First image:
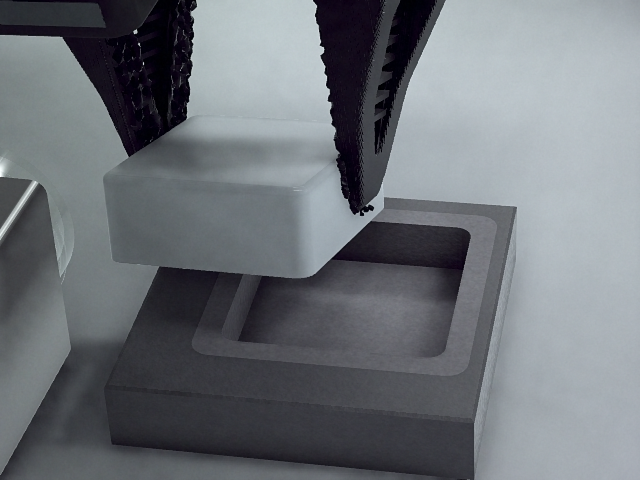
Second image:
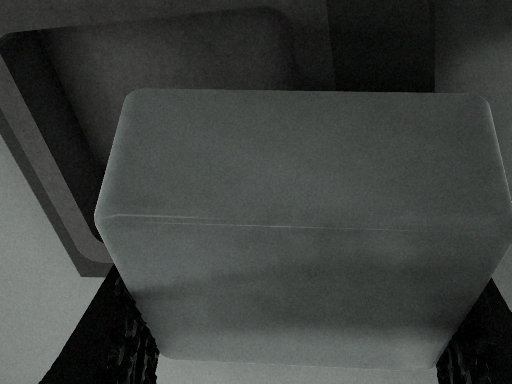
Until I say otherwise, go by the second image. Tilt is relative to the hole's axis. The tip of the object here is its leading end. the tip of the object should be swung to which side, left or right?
right
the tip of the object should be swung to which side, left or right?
right
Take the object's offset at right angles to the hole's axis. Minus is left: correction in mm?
-28.2 mm
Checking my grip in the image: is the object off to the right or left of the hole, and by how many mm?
Right, 28.2 mm
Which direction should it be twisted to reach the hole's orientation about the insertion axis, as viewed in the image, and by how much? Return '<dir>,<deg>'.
counterclockwise,10
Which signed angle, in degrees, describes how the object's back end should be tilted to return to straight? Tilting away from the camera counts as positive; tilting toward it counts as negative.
-11°
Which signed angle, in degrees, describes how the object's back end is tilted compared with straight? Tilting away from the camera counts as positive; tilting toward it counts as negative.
+11°
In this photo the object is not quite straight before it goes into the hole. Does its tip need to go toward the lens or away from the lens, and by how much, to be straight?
Away from the lens, 11°
